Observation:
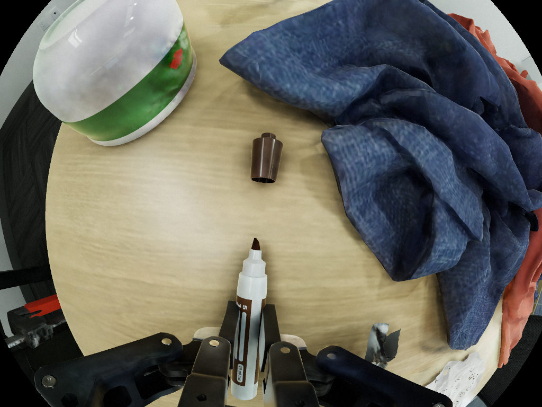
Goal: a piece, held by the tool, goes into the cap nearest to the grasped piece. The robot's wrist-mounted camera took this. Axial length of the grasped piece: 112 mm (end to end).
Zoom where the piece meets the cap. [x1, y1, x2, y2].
[140, 120, 320, 300]
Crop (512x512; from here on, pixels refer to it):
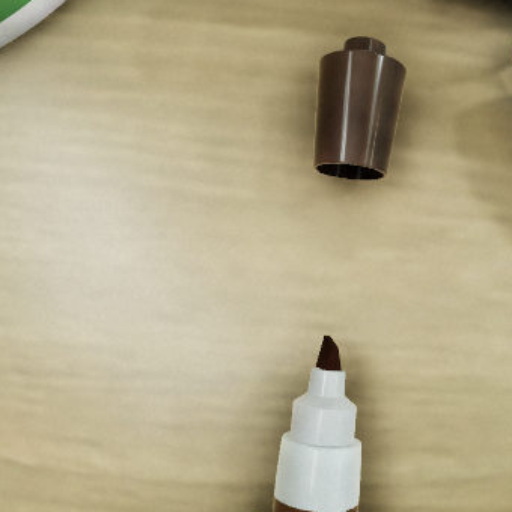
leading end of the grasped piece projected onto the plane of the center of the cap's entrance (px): (349, 169)
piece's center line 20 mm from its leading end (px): (321, 435)
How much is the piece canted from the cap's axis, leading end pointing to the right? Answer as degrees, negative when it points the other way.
0
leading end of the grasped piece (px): (330, 336)
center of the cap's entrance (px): (350, 172)
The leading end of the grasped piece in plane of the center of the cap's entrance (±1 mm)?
no
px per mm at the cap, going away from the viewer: 1.0
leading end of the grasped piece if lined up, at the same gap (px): (331, 335)
